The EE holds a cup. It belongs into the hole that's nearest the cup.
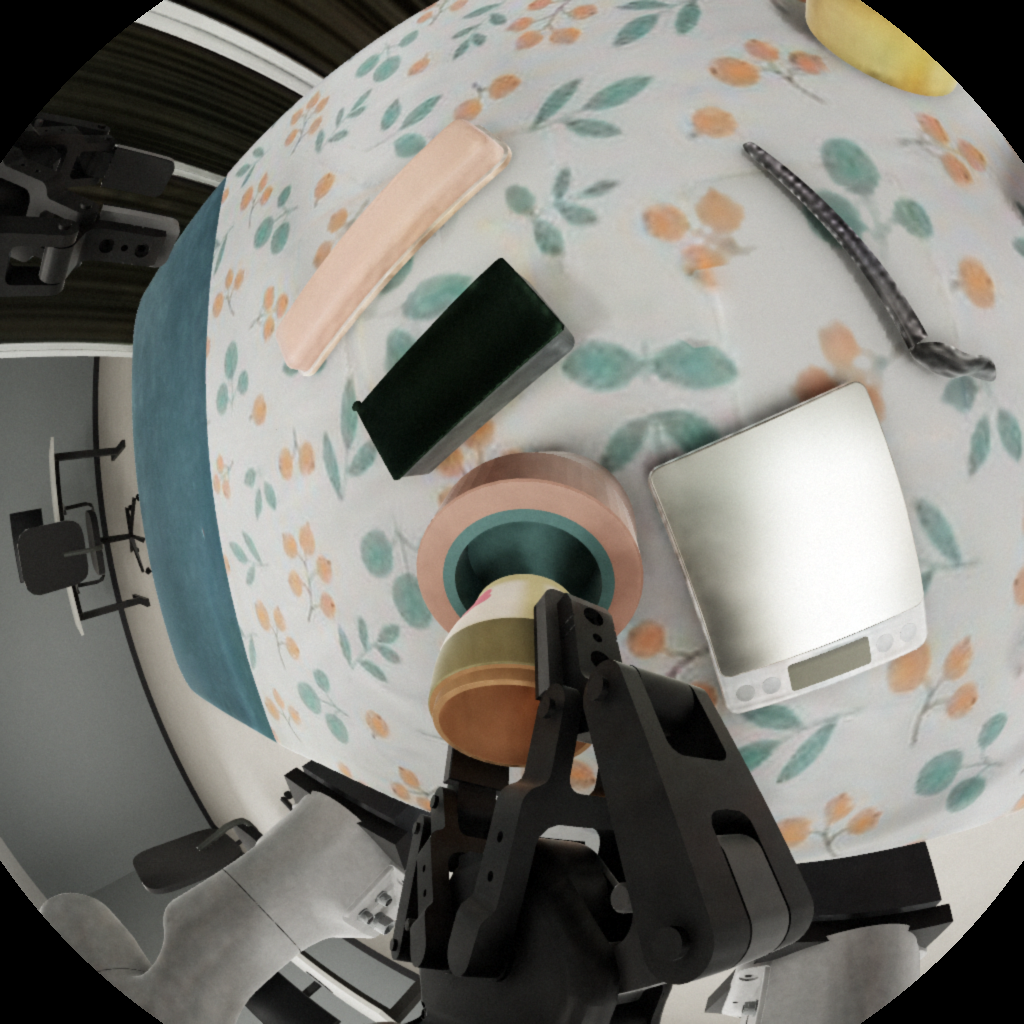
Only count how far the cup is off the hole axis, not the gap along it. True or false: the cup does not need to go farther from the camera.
True

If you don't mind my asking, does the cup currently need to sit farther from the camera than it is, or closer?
closer

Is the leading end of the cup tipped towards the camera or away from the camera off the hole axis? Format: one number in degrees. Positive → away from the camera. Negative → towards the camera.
-2

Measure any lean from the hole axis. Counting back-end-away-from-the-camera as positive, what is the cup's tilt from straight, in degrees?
2 degrees

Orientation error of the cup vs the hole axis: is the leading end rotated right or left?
left

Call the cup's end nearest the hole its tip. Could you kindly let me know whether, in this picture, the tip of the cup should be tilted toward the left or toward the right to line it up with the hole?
The tip should be tilted toward the right.

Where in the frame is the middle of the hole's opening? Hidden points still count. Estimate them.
(527, 587)

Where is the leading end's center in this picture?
(526, 612)

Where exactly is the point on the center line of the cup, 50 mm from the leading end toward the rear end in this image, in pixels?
(516, 715)

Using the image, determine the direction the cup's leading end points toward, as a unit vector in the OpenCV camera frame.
[0.09, -0.48, 0.88]

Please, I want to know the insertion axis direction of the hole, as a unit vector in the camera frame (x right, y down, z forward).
[0.12, -0.44, 0.89]

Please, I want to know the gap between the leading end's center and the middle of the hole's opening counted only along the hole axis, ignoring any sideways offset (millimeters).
3.0 mm

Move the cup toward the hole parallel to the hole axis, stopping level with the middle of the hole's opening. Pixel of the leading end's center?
(526, 608)

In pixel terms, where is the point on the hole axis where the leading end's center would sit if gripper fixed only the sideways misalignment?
(526, 591)

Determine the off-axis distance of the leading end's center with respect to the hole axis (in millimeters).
10.5 mm
